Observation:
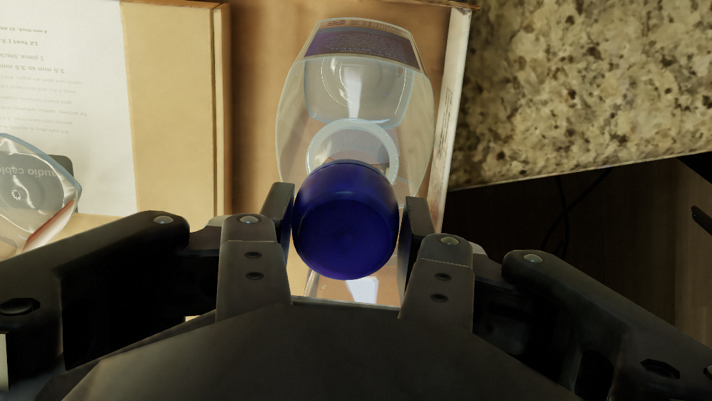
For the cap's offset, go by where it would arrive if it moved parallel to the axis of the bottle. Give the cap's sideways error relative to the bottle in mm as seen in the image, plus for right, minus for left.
-0.8 mm
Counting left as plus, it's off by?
0.8 mm
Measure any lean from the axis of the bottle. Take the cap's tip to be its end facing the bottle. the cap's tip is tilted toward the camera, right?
yes
